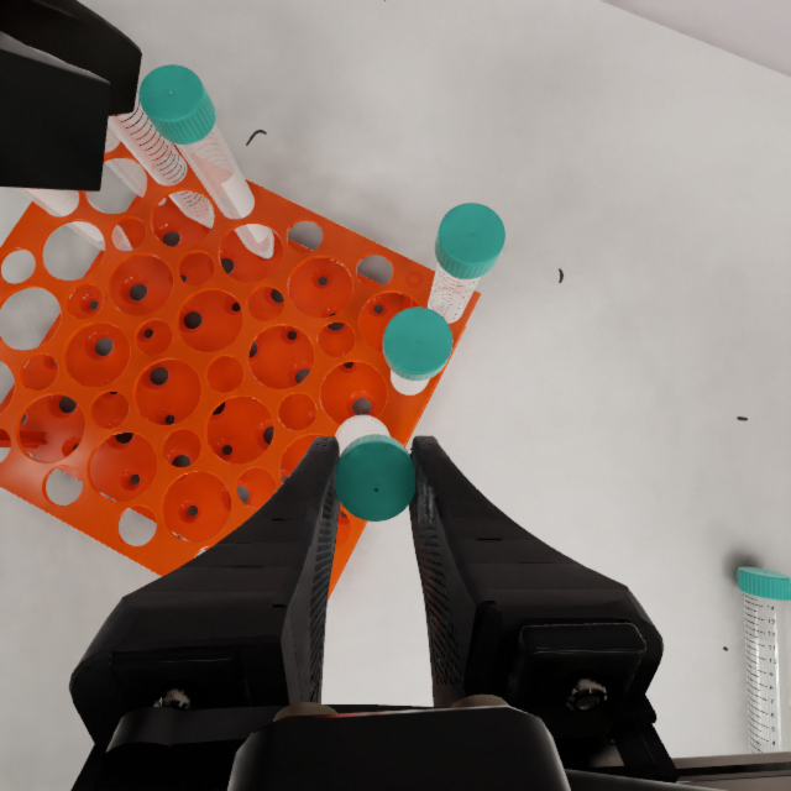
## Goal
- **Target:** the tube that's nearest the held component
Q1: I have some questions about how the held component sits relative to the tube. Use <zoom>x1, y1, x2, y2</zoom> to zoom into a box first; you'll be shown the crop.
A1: <zoom>250, 370, 470, 590</zoom>
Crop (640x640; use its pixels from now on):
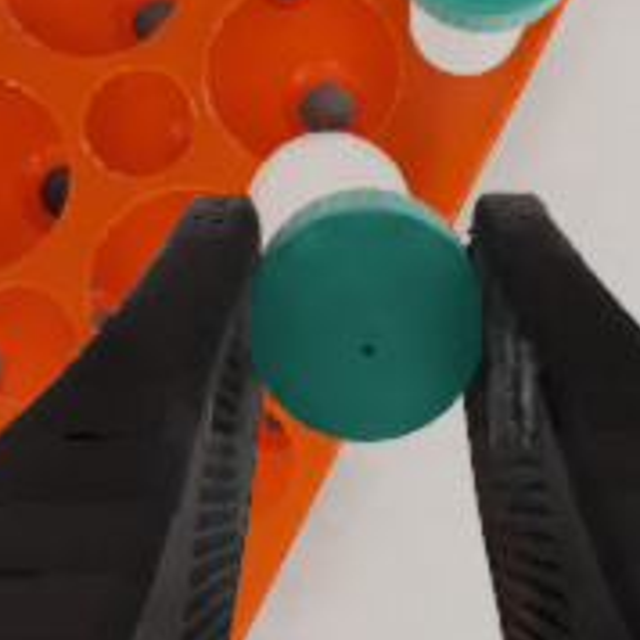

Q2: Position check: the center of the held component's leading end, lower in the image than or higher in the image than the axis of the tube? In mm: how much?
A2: Lower, 8 mm
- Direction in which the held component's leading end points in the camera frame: [-0.07, -0.06, 1.00]

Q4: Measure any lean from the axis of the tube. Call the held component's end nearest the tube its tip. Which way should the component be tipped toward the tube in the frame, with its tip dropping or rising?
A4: dropping

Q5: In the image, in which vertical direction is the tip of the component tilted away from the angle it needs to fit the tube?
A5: Up
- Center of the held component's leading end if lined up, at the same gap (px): (324, 213)
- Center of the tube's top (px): (328, 214)
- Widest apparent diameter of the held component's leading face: 227 px
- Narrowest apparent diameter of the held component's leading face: 221 px
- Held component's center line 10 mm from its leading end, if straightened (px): (360, 302)
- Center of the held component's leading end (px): (365, 298)
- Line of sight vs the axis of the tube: 4°
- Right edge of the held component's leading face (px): (477, 297)
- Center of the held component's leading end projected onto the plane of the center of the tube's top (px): (367, 297)

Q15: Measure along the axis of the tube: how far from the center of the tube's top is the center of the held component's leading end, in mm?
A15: Unclear when looking along the axis: roughly 2 to 16 mm. A side view would settle it.
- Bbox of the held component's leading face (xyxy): [251, 186, 477, 409]
